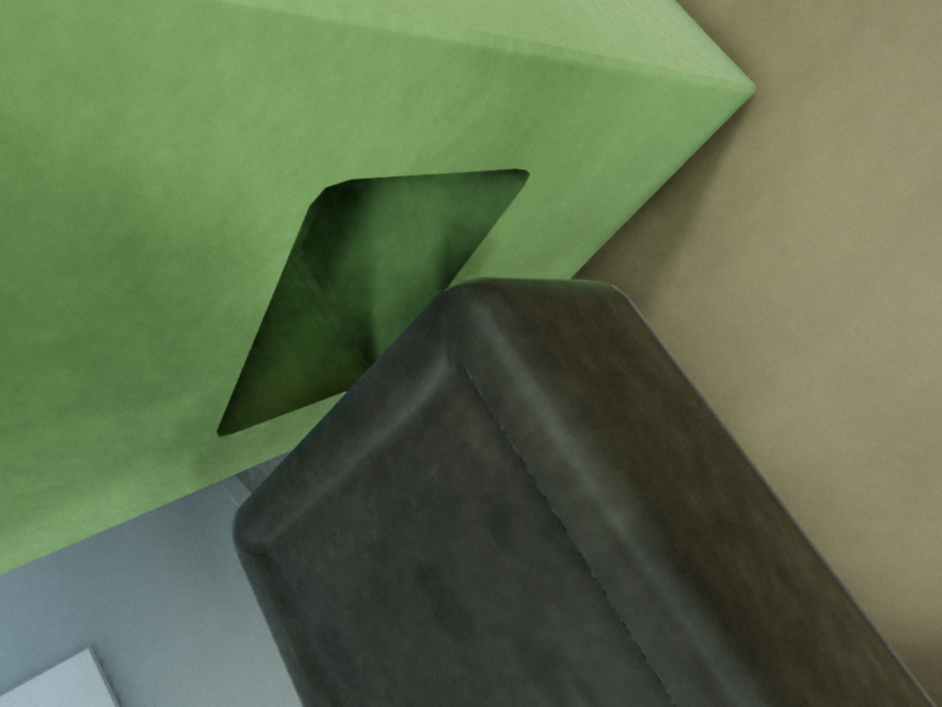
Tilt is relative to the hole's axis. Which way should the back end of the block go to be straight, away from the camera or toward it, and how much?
Away from the camera, 3 degrees.
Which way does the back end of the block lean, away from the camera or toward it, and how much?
Toward the camera, 3 degrees.
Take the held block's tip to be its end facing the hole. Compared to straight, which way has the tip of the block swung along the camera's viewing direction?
Away from the camera
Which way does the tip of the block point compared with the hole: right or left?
Right
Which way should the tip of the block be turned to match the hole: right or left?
Left
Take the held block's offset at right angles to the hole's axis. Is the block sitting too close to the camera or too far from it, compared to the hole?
Too close
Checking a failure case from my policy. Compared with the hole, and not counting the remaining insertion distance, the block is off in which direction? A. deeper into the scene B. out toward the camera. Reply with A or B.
B
